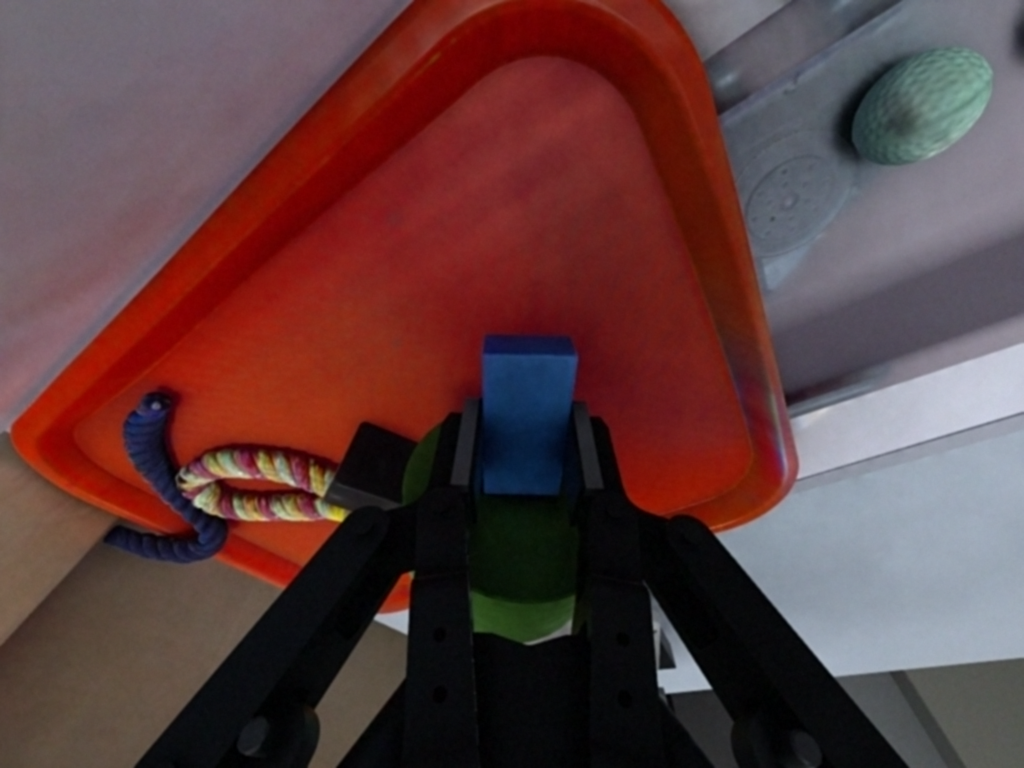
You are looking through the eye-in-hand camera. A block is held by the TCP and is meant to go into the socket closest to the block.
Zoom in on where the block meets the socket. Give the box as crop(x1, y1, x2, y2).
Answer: crop(400, 290, 660, 550)
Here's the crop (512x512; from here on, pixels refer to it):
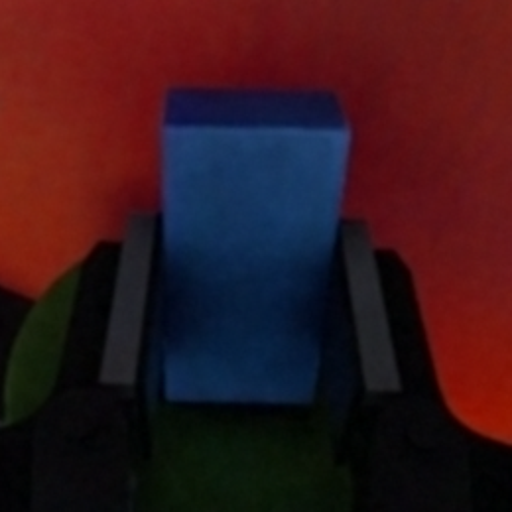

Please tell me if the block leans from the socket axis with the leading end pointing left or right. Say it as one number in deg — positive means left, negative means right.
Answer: -10

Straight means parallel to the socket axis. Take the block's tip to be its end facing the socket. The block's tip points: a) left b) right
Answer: b

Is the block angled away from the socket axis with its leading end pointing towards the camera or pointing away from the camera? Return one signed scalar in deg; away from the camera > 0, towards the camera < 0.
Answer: -6

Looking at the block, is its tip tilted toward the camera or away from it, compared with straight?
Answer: toward

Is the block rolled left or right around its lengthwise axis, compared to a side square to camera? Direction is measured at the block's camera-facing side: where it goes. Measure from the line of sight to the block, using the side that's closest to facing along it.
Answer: Right

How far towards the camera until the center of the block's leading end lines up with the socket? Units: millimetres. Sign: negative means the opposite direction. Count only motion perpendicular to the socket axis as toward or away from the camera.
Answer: -2

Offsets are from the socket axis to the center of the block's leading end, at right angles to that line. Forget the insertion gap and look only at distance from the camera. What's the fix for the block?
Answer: Move it away from the camera.

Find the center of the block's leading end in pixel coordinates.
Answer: [237, 377]

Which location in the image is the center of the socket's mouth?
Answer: [234, 376]

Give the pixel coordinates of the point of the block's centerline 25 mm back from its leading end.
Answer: [243, 280]

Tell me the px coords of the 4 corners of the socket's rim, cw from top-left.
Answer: [163, 333], [305, 353], [309, 421], [155, 401]

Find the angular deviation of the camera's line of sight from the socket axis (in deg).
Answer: 37

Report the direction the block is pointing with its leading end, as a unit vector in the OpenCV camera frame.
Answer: [-0.03, 0.86, 0.51]

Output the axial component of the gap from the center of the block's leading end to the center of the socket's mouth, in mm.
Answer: 3

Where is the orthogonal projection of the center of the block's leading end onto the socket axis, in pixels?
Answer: [237, 366]

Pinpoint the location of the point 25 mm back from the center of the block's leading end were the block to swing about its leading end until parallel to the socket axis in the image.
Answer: [262, 295]

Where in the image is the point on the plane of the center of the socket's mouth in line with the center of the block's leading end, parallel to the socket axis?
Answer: [235, 386]
